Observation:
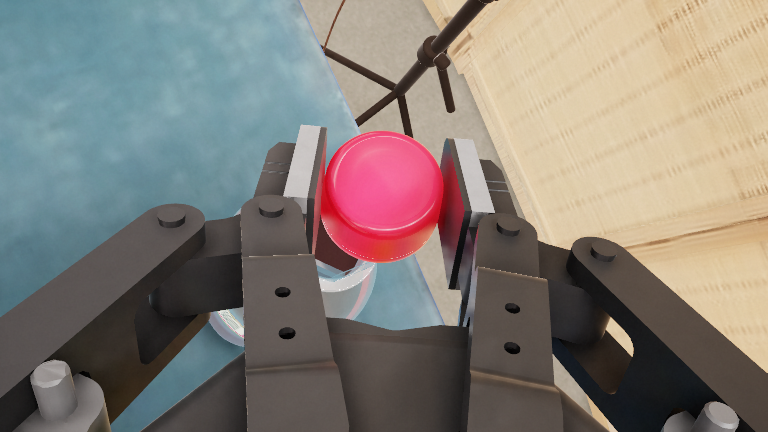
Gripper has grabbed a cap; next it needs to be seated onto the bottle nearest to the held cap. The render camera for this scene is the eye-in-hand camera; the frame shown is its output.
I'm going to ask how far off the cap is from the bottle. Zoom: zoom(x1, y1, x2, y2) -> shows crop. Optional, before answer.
zoom(260, 90, 480, 310)
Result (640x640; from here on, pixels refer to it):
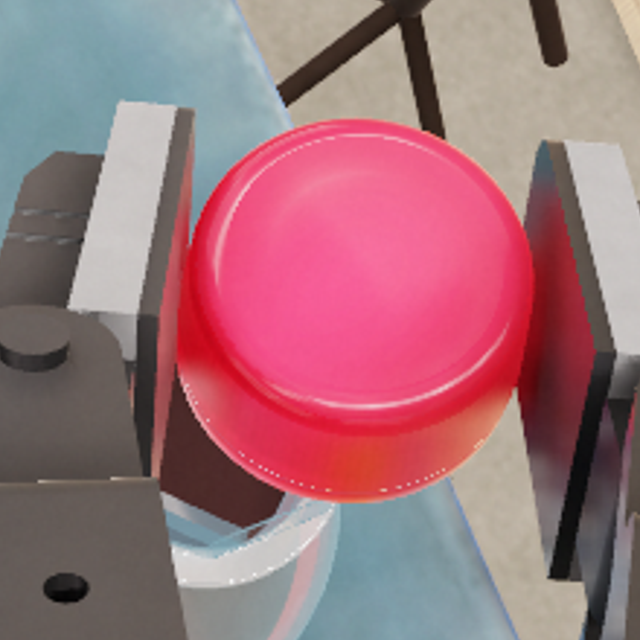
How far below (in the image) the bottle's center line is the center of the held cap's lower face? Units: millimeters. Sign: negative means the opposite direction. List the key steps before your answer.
Leading end at (347, 341), bottle at (244, 406)
Gap along the axis ≈ 10.3 mm
Pushed straight on, it lands at (316, 363)
Its miss has a component of 47.5 px up in the image
Scale that way ≈ 10.11 px/mm
Offset = 47.5 / 10.11 = 4.7 mm
Answer: -4.7
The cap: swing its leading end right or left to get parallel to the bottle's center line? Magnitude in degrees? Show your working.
Leading end at (347, 341)
10 mm back along its center line: (356, 297)
If it were straight, that would be at (380, 317)
The difference has a component of 22.3 px left
At about 10.91 px/mm, that's 22.3 / 10.91 = 2.0 mm
Its tail end leans asin(2.0 / 10) = 12° that way, so its leading end points right
Answer: 12° left
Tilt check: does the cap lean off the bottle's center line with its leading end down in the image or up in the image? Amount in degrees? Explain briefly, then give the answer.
Leading end at (347, 341)
10 mm back along its center line: (356, 297)
If it were straight, that would be at (380, 317)
The difference has a component of 19.1 px up in the image
At about 11.09 px/mm, that's 19.1 / 11.09 = 1.7 mm
Its tail end leans asin(1.7 / 10) = 10° that way, so its leading end points down in the image
Answer: 10° down
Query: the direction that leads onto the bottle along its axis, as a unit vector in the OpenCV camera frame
[-0.30, 0.20, 0.93]
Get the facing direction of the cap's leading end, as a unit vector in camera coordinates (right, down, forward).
[-0.09, 0.37, 0.92]
